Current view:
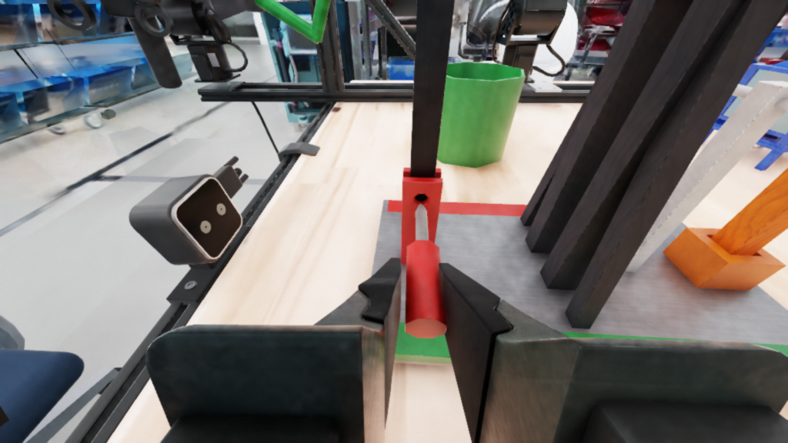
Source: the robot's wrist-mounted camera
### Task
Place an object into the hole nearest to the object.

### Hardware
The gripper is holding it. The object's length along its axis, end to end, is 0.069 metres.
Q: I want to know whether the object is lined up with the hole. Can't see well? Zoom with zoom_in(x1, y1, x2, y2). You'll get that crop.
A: zoom_in(360, 150, 460, 250)
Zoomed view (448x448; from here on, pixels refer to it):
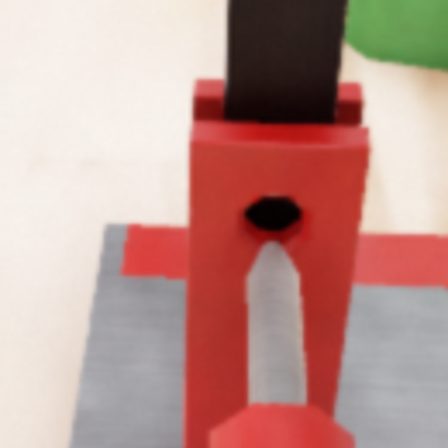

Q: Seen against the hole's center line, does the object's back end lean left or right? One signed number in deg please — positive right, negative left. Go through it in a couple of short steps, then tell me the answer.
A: Leading end at [272, 248]
30 mm back along its center line: [278, 429]
If it were straight, that would be at [276, 426]
The difference has a component of 2.7 px right
At about 9.94 px/mm, that's 2.7 / 9.94 = 0.3 mm
Its back end leans asin(0.3 / 30) = 1° that way, so its leading end points left
Answer: 1

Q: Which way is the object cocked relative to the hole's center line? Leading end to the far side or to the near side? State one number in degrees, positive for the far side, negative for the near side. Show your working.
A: If it were straight, the object would be seen about 37° from end-on
It's seen about 38° from end-on
Its back end leans 38 - 37 = 1° to the far side, so its leading end points to the near side
Answer: -1

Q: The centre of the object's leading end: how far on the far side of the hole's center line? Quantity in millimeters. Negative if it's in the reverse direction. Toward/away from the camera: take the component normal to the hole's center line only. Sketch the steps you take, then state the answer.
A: Leading end at [272, 248], hole at [273, 225]
Gap along the axis ≈ 8.5 mm
Pushed straight in, it lands at [271, 208]
Its miss has a component of 16.8 px to the near side
Scale that way ≈ 6.46 px/mm
Offset = 16.8 / 6.46 = 2.6 mm
Answer: -2.6
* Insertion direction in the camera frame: [0.06, -0.65, 0.76]
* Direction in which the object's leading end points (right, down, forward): [0.05, -0.66, 0.75]
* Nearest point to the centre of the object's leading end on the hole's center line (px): [274, 265]
